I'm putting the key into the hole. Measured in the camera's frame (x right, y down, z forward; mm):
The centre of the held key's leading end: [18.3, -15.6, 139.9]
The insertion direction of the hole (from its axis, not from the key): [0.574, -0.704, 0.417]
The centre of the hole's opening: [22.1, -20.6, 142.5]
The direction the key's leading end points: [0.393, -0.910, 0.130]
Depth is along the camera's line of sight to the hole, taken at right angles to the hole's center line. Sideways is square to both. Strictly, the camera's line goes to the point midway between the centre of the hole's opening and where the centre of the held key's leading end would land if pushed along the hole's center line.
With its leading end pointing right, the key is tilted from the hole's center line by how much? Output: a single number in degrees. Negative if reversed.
-15
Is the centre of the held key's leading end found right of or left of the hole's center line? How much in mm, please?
right, 0.2 mm
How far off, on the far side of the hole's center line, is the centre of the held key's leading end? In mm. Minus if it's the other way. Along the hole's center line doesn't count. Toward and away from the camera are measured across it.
0.3
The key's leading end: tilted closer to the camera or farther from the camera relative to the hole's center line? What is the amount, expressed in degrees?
closer, 17°
